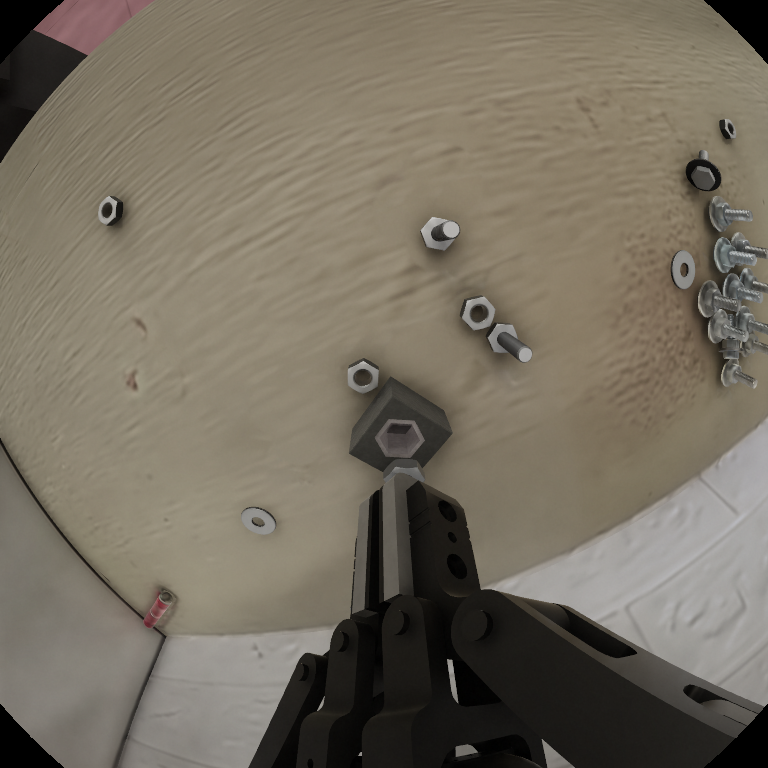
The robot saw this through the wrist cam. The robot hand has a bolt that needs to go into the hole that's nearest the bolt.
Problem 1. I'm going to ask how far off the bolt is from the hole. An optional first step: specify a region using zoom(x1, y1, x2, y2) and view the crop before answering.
zoom(360, 420, 460, 520)
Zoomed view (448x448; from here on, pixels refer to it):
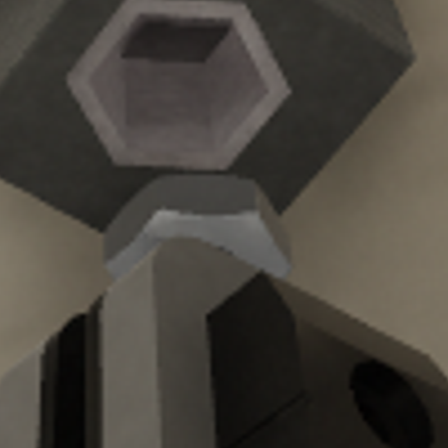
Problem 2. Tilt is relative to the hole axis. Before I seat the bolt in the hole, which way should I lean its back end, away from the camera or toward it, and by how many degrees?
Toward the camera, by 11 degrees.
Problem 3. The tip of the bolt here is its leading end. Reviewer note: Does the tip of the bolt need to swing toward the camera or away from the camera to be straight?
The tip needs to swing 11° away from the camera.
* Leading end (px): x=196, y=229
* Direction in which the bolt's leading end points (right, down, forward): [-0.02, -0.54, 0.84]
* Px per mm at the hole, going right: 11.9
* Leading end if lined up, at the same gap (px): x=194, y=231
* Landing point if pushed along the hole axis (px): x=180, y=83
